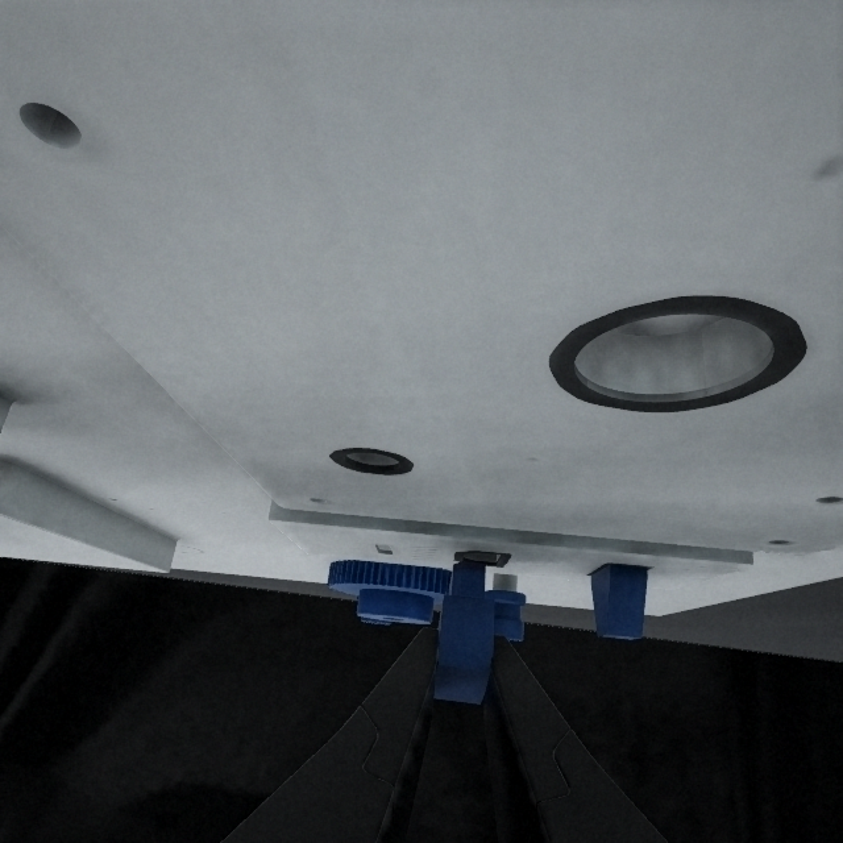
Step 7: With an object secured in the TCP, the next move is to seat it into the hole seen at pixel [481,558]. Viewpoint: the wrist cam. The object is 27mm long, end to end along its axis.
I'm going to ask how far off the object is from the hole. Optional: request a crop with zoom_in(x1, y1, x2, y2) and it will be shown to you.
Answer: zoom_in(310, 480, 550, 720)
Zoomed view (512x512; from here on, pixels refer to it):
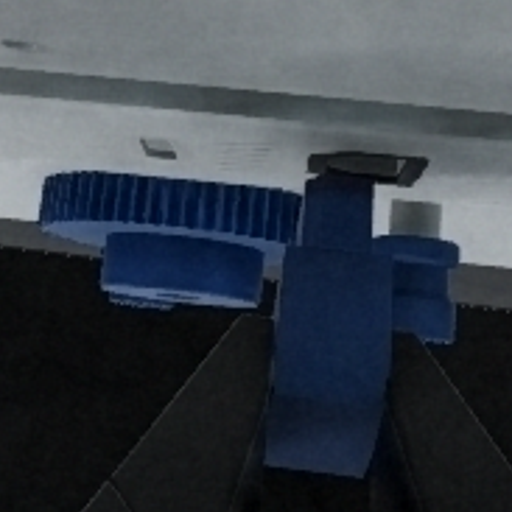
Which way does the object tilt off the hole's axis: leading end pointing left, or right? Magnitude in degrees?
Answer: 1 degree left
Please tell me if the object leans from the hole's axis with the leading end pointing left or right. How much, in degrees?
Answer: 1 degree left
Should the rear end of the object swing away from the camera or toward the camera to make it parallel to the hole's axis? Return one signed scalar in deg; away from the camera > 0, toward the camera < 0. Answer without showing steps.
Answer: 21
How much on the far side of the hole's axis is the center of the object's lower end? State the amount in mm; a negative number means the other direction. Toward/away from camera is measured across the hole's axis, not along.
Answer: -10.5
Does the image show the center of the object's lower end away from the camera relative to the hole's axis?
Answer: no
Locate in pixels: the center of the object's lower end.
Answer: [333, 210]
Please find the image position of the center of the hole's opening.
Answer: [364, 168]
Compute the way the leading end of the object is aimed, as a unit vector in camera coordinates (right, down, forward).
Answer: [0.10, -0.72, 0.68]
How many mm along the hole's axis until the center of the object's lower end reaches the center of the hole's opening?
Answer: 7.0 mm
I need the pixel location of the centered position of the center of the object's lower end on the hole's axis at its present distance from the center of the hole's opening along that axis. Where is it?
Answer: [361, 223]
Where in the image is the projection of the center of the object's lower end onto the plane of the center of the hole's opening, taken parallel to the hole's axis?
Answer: [336, 152]
